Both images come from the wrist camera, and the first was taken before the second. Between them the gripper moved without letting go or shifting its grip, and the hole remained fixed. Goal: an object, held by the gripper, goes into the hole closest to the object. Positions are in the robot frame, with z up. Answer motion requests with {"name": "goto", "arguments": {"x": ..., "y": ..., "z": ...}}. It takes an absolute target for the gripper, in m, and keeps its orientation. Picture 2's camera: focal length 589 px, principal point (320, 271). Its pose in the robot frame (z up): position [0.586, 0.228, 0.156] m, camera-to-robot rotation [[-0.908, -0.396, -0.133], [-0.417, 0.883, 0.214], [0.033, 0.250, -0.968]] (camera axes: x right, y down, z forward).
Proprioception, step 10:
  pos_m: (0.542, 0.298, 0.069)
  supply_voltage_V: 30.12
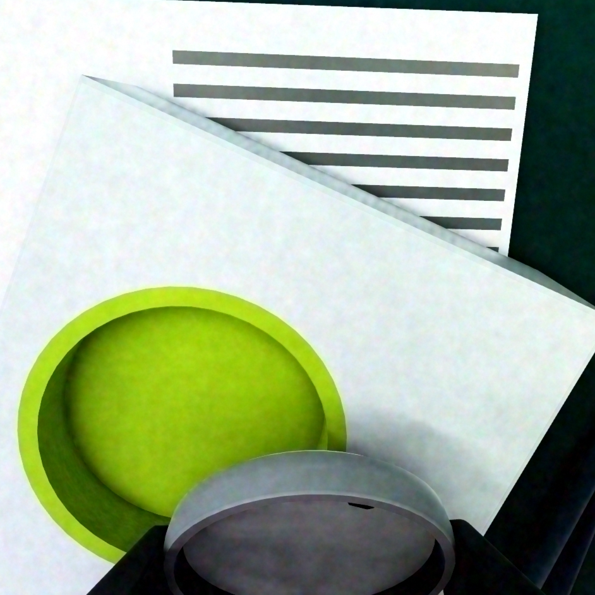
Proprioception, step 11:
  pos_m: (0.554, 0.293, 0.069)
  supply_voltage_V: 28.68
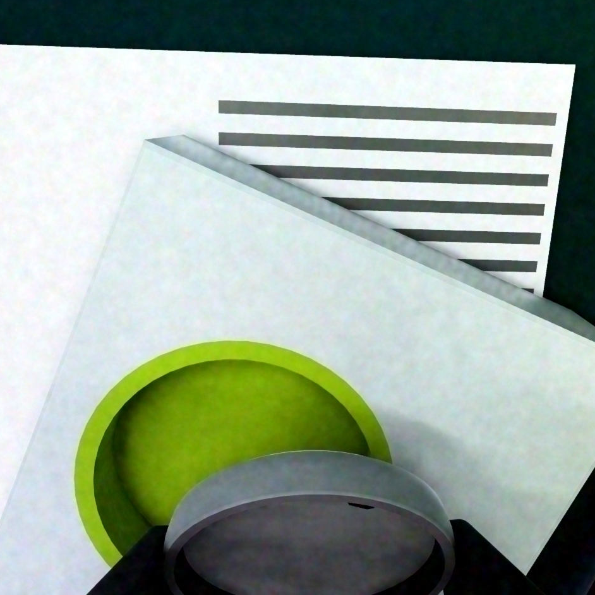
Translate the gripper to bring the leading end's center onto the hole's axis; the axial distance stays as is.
{"name": "goto", "arguments": {"x": 0.567, "y": 0.299, "z": 0.069}}
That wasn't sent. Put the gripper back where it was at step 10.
{"name": "goto", "arguments": {"x": 0.542, "y": 0.298, "z": 0.069}}
